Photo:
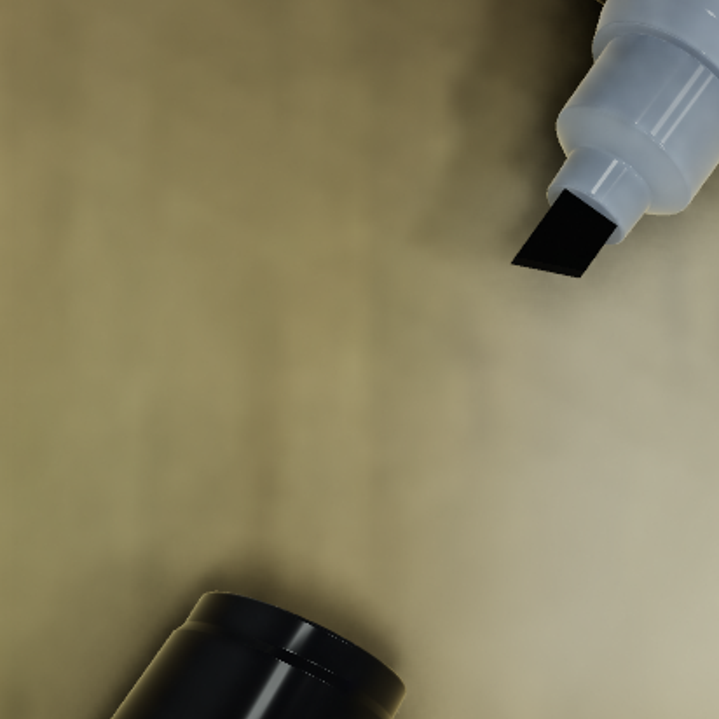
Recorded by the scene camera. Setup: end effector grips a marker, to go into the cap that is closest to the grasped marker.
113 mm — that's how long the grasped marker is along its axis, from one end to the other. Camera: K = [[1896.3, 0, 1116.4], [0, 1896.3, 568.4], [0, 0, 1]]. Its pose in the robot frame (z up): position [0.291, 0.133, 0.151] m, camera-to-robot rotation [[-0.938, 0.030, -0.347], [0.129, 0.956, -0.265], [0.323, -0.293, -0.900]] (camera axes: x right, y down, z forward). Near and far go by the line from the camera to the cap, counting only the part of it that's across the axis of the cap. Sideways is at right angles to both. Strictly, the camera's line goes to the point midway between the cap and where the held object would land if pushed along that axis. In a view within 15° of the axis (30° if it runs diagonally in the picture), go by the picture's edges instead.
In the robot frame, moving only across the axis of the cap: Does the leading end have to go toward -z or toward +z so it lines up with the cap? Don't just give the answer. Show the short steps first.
Move to the right ≈ -0.6 mm, along [-0.87, 0.47, -0.17]
Move away from the viewer ≈ 2.5 mm, along [0.15, -0.08, -0.99]
z: -0.6 × -0.17 + 2.5 × -0.99 = -2.4 mm
Final answer: -z
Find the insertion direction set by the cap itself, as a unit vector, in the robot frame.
[0.47, 0.88, 0.00]
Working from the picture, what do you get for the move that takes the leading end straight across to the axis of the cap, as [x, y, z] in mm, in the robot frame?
[0.8, -0.5, -2.3]
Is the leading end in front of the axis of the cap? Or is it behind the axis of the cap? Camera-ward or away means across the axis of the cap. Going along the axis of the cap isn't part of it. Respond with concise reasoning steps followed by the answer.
Leading end at x=529, y=272, cap at x=307, y=643
Gap along the axis ≈ 32.6 mm
Pushed straight in, it lands at x=318, y=640
Its miss has a component of 7.3 px toward the viewer
Scale that way ≈ 2.96 px/mm
Offset = 7.3 / 2.96 = 2.5 mm
Final answer: In front
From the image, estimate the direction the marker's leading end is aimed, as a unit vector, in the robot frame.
[0.55, 0.84, 0.03]
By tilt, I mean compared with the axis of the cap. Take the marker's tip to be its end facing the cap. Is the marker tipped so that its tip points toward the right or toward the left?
Its tip points toward the left.
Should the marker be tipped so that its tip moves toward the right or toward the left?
Its tip should move toward the right.
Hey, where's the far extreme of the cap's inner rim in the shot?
x=298, y=659
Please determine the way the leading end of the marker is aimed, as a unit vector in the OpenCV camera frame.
[-0.39, 0.81, -0.44]
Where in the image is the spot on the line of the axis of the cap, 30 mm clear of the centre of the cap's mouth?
x=501, y=306
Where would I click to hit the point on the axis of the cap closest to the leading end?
x=516, y=279
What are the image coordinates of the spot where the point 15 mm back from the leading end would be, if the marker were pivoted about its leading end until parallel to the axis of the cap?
x=614, y=123
